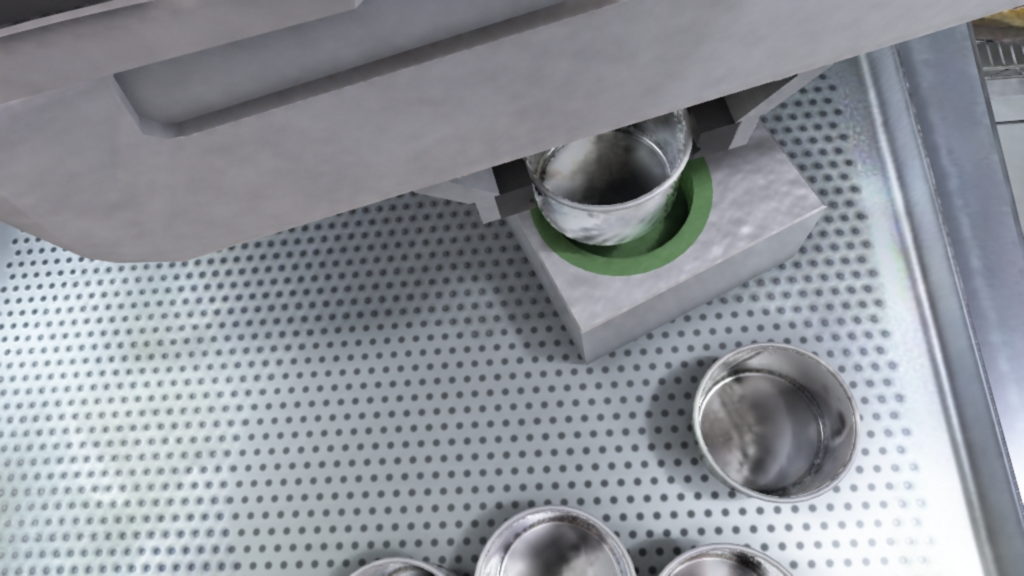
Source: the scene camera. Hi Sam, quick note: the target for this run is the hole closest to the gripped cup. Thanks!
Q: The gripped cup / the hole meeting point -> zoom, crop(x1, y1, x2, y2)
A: crop(510, 70, 800, 360)
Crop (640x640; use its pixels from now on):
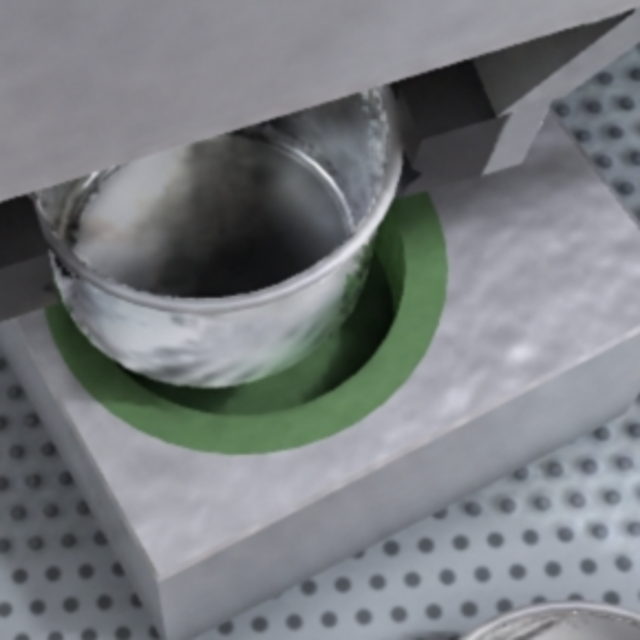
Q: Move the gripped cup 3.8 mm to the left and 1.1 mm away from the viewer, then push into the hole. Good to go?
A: Not yet. That move goes the wrong way. Tilt the gripped cup's top 4° toward the viewer, pivoting on its lower end. Move the gripped cup 3.8 mm to the right and 1.1 mm away from the viewer. Then push it straight in.
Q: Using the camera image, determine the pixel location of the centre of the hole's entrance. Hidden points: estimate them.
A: (240, 266)
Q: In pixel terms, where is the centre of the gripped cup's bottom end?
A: (210, 253)
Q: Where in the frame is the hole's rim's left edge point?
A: (80, 269)
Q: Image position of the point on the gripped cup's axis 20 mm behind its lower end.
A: (206, 161)
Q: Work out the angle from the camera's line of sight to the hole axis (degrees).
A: 27°
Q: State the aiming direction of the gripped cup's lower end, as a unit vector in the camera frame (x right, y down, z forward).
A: [0.15, 0.39, 0.91]
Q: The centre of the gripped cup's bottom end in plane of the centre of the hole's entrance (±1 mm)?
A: no
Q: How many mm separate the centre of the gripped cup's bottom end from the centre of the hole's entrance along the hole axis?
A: 5.8 mm
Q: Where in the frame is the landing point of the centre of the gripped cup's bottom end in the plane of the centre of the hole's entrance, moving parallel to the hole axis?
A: (210, 274)
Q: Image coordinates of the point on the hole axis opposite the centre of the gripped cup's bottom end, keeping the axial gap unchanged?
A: (240, 245)
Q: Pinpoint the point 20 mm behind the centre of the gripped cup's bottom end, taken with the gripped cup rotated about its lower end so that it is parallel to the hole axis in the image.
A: (208, 171)
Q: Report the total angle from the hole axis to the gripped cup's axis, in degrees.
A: 4°
